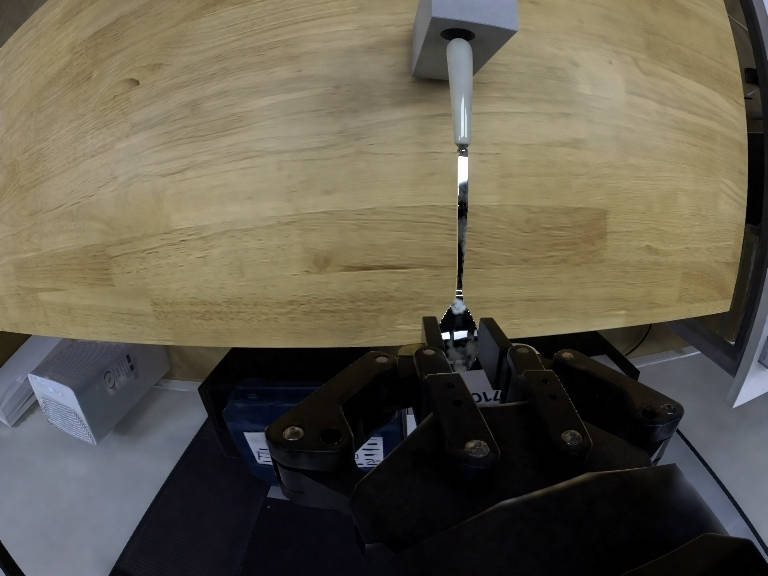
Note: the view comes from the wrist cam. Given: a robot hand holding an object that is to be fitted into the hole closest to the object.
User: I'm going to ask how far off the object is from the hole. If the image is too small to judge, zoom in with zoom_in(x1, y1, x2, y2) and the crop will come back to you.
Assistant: zoom_in(390, 10, 510, 130)
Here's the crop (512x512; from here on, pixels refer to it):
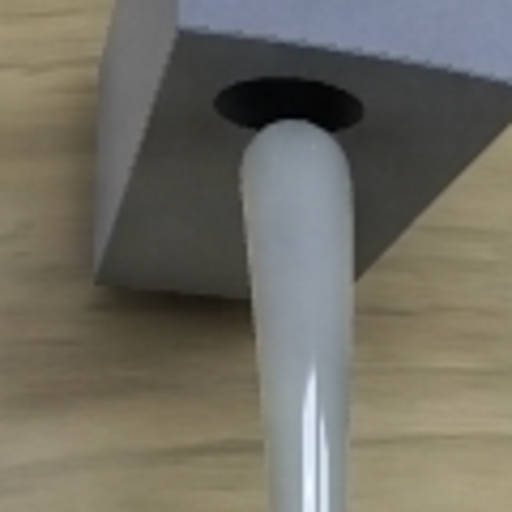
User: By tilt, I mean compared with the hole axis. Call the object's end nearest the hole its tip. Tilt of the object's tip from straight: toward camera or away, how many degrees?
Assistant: Away, 6°
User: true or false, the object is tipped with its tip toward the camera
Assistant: false
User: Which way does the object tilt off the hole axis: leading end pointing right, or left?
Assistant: Left
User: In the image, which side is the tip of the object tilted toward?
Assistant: Left
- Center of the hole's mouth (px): (289, 107)
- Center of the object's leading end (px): (293, 125)
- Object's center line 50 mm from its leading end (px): (308, 485)
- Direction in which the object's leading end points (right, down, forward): [0.01, -0.98, -0.22]
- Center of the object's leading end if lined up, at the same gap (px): (289, 130)
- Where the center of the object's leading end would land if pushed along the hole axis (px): (293, 102)
